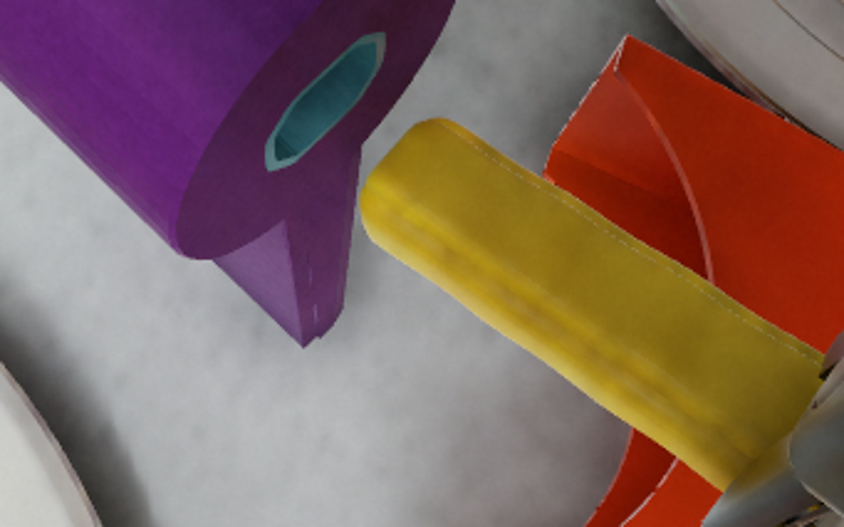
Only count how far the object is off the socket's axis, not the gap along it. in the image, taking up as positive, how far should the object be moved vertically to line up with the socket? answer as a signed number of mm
+1 mm
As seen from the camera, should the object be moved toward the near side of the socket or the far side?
near
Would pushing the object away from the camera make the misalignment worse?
Yes
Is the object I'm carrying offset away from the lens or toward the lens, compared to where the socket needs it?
It's offset away from the lens.
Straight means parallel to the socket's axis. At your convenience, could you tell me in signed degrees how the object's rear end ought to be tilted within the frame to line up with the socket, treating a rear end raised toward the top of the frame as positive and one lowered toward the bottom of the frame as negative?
-6°
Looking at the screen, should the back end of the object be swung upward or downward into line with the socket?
downward
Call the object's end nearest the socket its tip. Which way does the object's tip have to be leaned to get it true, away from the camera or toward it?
Toward
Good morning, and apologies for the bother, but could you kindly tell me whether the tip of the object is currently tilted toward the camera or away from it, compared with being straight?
Away
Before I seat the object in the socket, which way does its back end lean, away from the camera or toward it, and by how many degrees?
Toward the camera, by 7 degrees.
